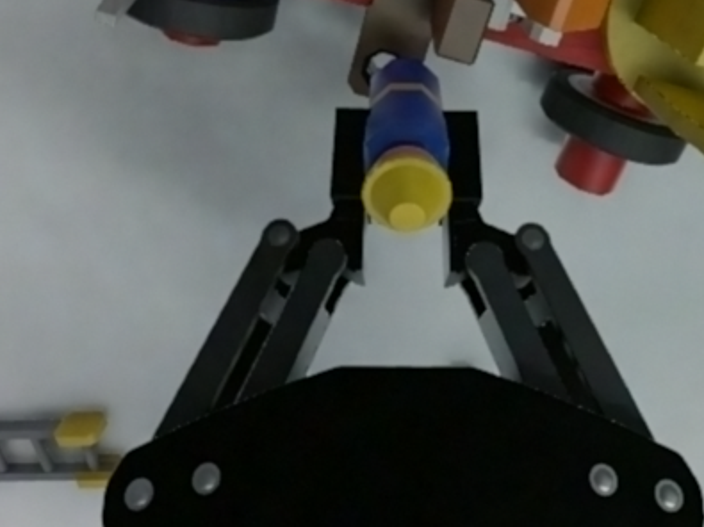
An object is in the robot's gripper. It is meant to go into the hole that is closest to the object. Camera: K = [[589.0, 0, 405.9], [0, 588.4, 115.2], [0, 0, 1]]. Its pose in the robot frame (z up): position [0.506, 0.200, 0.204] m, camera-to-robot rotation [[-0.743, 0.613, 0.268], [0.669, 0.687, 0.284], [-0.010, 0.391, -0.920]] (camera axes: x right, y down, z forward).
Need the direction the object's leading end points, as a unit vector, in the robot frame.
[-0.03, -0.06, -1.00]
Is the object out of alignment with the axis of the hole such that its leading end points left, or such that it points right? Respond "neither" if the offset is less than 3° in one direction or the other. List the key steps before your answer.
Leading end at [404, 65]
50 mm back along its center line: [406, 161]
If it were straight, that would be at [401, 148]
The difference has a component of 6.7 px right
At about 5.29 px/mm, that's 6.7 / 5.29 = 1.3 mm
Its tail end leans asin(1.3 / 50) = 1° that way, so its leading end points left
Final answer: neither
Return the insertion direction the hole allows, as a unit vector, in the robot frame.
[0.00, 0.00, -1.00]
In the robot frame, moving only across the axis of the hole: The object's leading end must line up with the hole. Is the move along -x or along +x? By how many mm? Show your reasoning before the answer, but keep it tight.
Move right ≈ -5.5 mm, along [-0.67, 0.74, 0.00]
Move farther from the camera ≈ 3.7 mm, along [0.74, 0.67, 0.00]
x: -5.5 × -0.67 + 3.7 × 0.74 = 6.4 mm
Final answer: +x, 6.4 mm
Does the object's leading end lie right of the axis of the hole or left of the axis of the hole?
right
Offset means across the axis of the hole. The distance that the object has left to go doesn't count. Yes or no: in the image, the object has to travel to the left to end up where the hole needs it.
Yes
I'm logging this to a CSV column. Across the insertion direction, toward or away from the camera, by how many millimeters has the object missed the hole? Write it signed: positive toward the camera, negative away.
3.7
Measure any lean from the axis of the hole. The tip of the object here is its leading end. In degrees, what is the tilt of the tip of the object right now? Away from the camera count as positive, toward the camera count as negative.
-3°
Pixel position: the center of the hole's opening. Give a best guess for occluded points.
[383, 71]
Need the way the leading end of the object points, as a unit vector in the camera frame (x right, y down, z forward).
[-0.01, -0.44, 0.90]
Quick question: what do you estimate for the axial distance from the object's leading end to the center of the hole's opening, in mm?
4.4 mm
